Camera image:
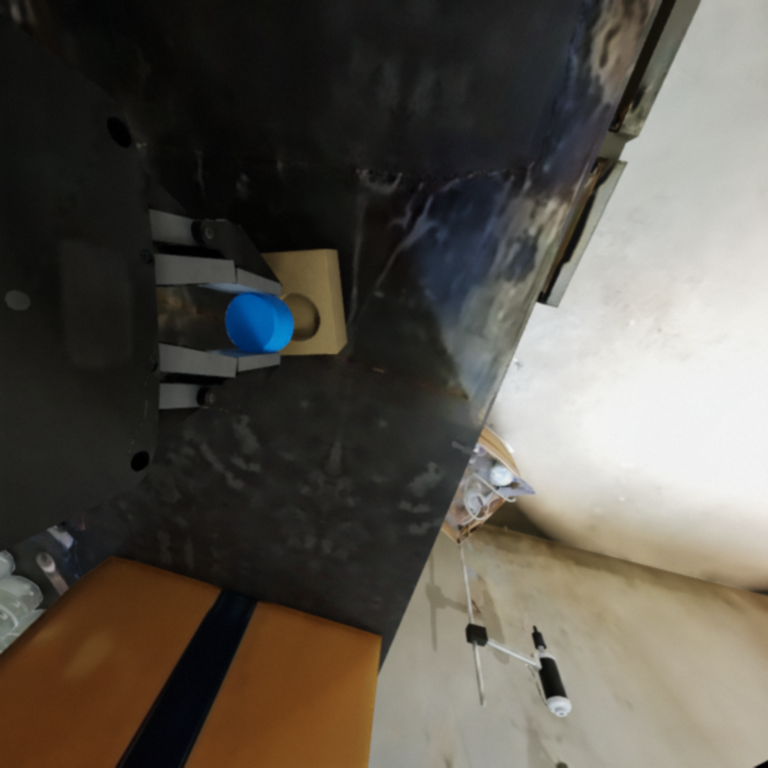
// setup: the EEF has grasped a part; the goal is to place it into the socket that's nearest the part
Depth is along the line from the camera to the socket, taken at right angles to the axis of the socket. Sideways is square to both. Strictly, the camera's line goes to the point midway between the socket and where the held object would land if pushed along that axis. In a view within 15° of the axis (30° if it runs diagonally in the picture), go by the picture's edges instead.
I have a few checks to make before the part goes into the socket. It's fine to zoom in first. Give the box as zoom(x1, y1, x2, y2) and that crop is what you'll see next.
zoom(220, 260, 350, 390)
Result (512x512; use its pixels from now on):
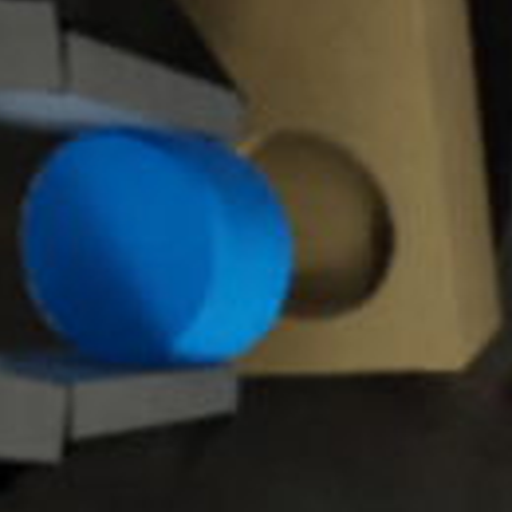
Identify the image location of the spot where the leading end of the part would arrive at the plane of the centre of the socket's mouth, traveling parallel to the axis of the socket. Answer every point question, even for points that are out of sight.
(298,204)
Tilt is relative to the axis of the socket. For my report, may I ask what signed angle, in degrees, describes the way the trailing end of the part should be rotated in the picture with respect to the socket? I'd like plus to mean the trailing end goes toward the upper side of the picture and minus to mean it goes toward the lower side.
-15°
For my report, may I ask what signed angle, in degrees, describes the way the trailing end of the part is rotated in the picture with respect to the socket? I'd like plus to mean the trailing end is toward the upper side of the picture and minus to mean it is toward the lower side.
+15°
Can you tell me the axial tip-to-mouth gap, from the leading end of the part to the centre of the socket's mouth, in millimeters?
38 mm
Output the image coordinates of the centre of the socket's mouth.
(300,227)
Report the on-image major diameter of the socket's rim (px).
200 px
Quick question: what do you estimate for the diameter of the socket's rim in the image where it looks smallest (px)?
173 px
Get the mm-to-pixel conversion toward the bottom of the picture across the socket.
6.3
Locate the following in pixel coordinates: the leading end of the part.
(191,252)
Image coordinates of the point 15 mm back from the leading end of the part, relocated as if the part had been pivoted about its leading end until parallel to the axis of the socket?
(135,276)
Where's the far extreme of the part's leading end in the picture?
(104,293)
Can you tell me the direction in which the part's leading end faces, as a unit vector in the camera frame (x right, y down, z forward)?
[0.22, -0.16, 0.96]
